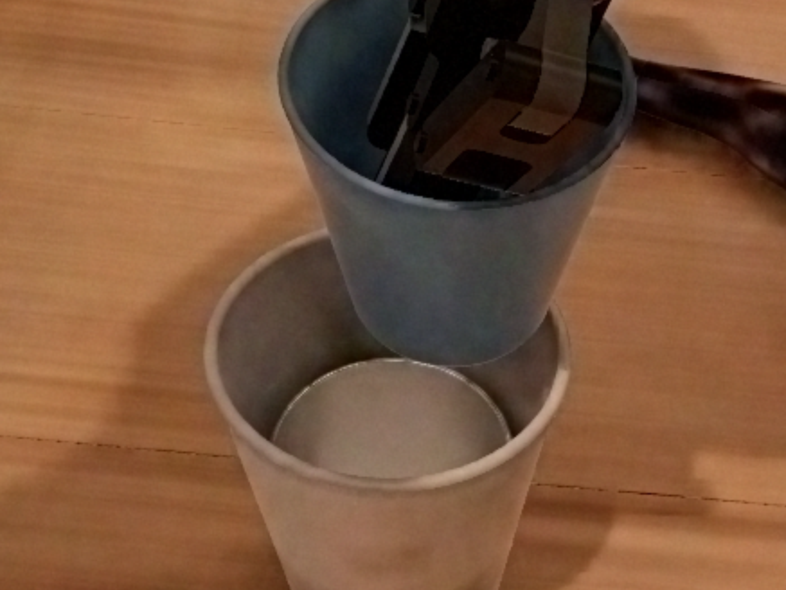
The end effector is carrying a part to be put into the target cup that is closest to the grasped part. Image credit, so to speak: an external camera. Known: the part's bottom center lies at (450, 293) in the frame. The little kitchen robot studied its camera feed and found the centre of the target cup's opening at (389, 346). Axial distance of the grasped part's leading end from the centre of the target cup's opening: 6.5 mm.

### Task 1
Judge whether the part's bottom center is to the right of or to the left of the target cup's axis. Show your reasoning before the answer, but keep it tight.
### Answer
Bottom at (450, 293), target cup at (389, 346)
Gap along the axis ≈ 6.5 mm
Pushed straight in, it lands at (450, 309)
Its miss has a component of 60.8 px right
Scale that way ≈ 3.85 px/mm
Offset = 60.8 / 3.85 = 15.8 mm
So: right
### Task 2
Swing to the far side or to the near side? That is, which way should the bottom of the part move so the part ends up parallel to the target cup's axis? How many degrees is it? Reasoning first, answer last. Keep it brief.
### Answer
Bottom at (450, 293)
50 mm back along its center line: (456, 162)
If it were straight, that would be at (454, 154)
The difference has a component of 7.7 px to the near side
At about 2.84 px/mm, that's 7.7 / 2.84 = 2.7 mm
Its rear end leans asin(2.7 / 50) = 3° that way, so its bottom points to the far side
So: near side, 3°
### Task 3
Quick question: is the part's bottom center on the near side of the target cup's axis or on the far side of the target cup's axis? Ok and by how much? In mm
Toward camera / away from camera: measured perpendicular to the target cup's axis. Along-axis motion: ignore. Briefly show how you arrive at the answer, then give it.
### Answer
Bottom at (450, 293), target cup at (389, 346)
Gap along the axis ≈ 6.5 mm
Pushed straight in, it lands at (450, 309)
Its miss has a component of 36.7 px to the far side
Scale that way ≈ 2.86 px/mm
Offset = 36.7 / 2.86 = 12.8 mm
So: far side, 12.8 mm
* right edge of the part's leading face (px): (547, 294)
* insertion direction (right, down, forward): [-0.09, 0.69, 0.72]
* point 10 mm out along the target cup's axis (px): (389, 320)
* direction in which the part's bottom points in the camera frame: [-0.10, 0.65, 0.75]
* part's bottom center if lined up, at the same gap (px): (389, 329)
